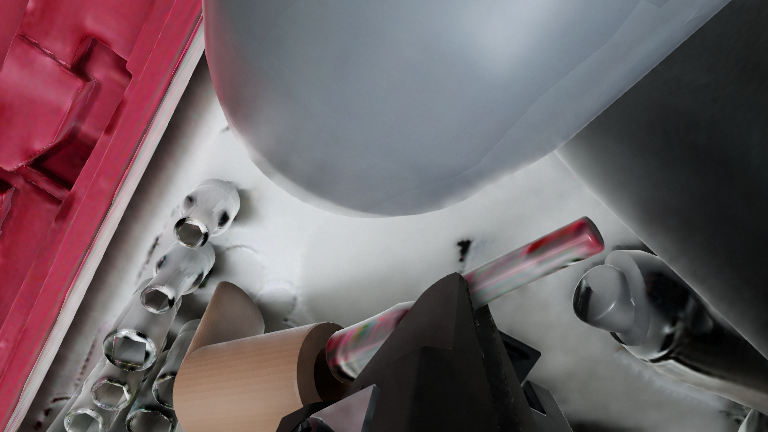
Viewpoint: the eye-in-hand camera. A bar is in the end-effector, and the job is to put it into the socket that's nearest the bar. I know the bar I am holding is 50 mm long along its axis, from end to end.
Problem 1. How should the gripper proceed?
Tilt the bar's tail end 13 degrees down in the image, pivoting on its leading end. Shift the bar 2.5 mm down in the image. Then push it straight in.

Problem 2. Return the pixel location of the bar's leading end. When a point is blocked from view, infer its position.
[340, 359]

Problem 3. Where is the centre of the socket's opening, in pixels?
[333, 375]

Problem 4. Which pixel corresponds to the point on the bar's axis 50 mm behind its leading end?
[599, 237]

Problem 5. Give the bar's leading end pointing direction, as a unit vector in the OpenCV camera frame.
[-0.76, 0.46, 0.45]

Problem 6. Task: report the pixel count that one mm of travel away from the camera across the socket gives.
3.5

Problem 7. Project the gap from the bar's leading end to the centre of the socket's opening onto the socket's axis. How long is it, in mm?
2.3 mm

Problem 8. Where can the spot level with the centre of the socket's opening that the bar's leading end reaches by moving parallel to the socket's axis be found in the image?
[330, 361]

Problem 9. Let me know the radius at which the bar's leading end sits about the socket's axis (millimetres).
2.5 mm
